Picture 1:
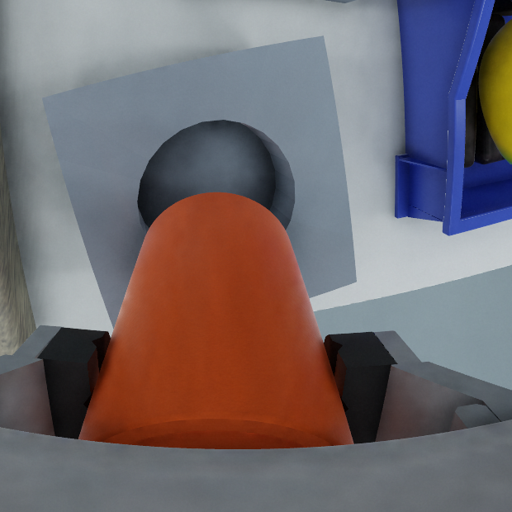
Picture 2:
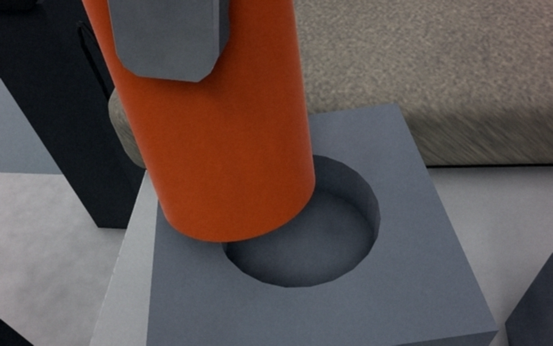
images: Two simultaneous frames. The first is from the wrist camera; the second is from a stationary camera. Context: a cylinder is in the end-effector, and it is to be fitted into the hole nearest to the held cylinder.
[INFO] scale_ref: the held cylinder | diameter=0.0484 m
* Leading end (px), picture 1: (216,263)
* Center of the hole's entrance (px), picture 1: (219,201)
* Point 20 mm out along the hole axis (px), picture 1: (234,219)
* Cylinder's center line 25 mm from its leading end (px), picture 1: (216,306)
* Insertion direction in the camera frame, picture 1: [-0.19, -0.25, 0.95]
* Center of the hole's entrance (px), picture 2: (296,212)
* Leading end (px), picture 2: (239,188)
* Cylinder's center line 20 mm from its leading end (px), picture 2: (225,134)
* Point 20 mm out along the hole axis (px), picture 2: (293,171)
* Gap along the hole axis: 8 mm
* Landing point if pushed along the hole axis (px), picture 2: (242,204)
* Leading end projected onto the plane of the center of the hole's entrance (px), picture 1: (211,253)
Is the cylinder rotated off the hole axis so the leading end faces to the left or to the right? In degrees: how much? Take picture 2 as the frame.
Right, 2 deg
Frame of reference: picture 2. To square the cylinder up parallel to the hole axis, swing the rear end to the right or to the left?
Right
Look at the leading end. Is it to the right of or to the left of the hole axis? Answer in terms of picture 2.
Left
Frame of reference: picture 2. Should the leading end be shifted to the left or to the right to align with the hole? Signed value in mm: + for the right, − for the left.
+17
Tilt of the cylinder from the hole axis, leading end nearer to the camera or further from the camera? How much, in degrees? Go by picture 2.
Nearer, 13 deg
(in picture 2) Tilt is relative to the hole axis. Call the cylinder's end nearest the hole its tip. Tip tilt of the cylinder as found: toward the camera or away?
As found, the tip is tilted 13° toward the camera.
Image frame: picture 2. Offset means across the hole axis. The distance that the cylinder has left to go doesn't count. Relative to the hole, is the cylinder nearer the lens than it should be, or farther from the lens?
Farther
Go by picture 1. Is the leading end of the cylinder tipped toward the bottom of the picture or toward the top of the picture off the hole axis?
Up
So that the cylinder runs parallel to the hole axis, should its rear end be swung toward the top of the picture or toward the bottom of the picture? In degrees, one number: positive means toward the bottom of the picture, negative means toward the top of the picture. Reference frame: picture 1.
-5
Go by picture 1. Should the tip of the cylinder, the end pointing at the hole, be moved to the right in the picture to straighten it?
No
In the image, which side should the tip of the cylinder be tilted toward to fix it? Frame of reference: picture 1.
Left
